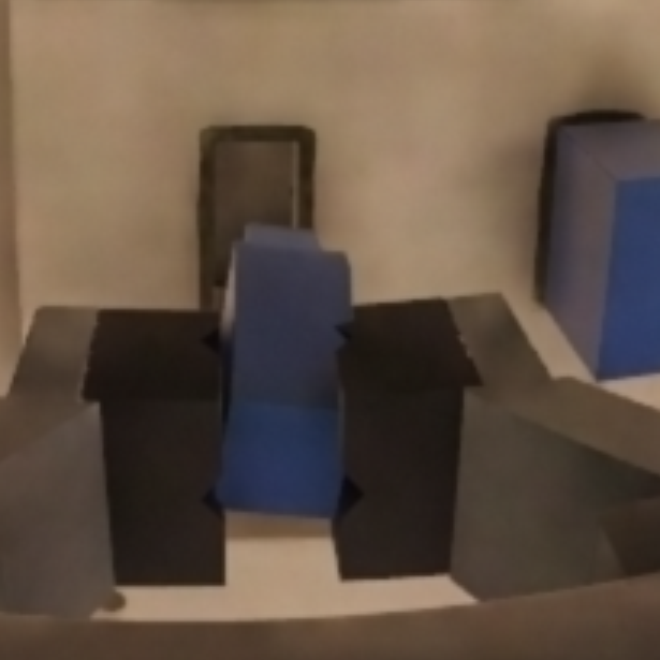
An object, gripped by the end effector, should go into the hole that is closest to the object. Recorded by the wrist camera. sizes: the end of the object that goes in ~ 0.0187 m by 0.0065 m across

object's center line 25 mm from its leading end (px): [283, 451]
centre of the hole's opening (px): [256, 233]

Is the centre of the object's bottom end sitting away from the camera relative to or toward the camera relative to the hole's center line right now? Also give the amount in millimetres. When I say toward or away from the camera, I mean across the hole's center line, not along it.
away, 3.9 mm

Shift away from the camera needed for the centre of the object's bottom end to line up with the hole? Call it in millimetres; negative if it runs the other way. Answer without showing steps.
-3.9
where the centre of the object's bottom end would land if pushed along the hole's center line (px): [262, 266]

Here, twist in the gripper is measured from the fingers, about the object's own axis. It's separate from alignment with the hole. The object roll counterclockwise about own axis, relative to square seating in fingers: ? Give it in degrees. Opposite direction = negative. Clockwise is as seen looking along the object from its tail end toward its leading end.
-9
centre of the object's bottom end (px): [267, 315]

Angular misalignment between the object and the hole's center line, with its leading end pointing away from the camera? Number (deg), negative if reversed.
2
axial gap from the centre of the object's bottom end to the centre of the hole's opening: 11.7 mm

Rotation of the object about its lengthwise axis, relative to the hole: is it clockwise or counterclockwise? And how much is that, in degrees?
clockwise, 8 degrees

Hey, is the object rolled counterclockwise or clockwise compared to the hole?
clockwise
